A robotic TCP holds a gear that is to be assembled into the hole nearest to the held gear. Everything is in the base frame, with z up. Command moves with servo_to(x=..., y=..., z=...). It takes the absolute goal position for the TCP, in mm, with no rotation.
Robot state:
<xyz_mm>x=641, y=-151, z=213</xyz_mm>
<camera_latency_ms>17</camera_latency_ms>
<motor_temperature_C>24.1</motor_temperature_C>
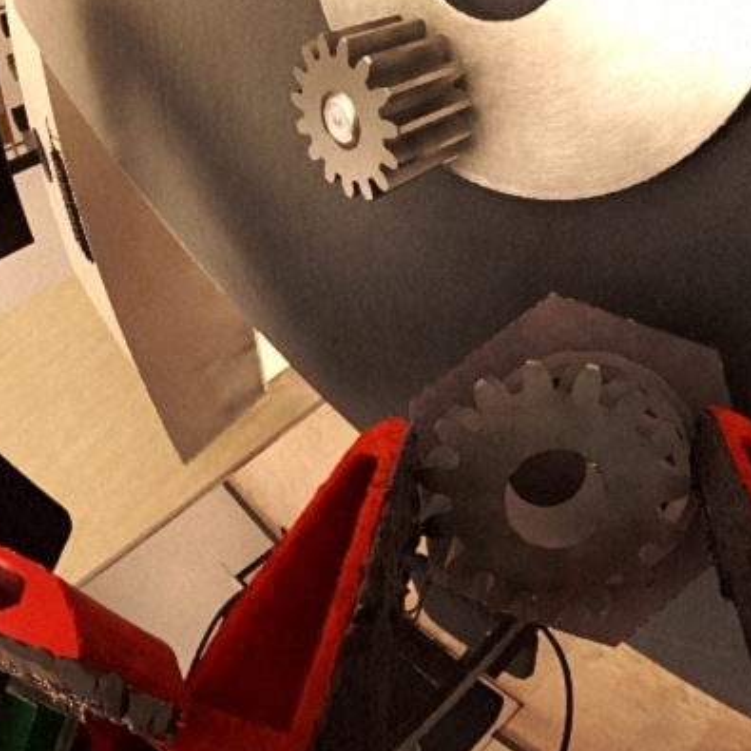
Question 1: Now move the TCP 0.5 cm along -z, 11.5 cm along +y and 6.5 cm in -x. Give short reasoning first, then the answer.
Now at x=641, y=-151, z=213
Move by x=-65, y=115, z=-5
x: 641 - 65 = 576
y: -151 + 115 = -36
z: 213 - 5 = 208
So: servo_to(x=576, y=-36, z=208)
